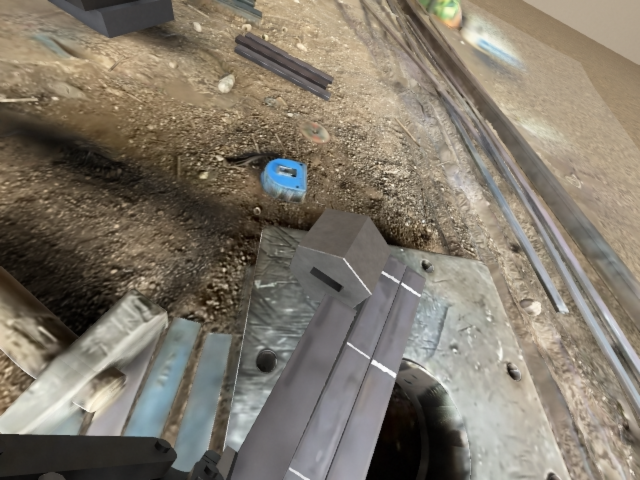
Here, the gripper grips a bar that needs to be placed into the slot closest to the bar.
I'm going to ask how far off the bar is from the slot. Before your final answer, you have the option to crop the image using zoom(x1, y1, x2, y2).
zoom(250, 220, 480, 450)
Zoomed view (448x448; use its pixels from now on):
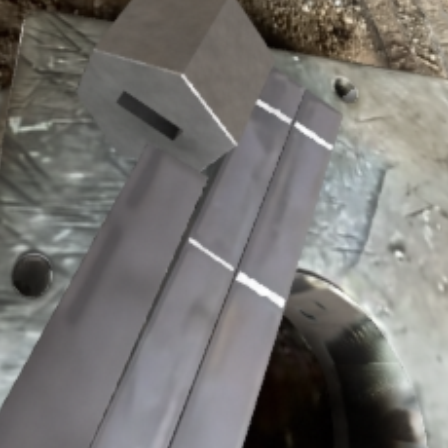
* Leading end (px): [175, 163]
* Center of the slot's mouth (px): [148, 116]
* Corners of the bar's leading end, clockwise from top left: [148, 141], [208, 176], [201, 184], [143, 151]
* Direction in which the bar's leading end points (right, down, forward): [0.45, -0.67, 0.59]
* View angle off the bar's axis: 64 degrees
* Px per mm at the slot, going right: 2.6
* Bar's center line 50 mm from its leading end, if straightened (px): [104, 295]
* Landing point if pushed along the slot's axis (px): [188, 138]
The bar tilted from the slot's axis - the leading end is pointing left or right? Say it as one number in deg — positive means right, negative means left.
-1
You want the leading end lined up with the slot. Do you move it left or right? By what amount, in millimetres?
Left, 17 mm
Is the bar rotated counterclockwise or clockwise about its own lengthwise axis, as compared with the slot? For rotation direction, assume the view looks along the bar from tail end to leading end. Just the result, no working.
Counterclockwise
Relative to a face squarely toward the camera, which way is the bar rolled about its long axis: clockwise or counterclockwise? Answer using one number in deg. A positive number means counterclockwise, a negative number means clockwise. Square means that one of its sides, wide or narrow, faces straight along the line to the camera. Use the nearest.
-3
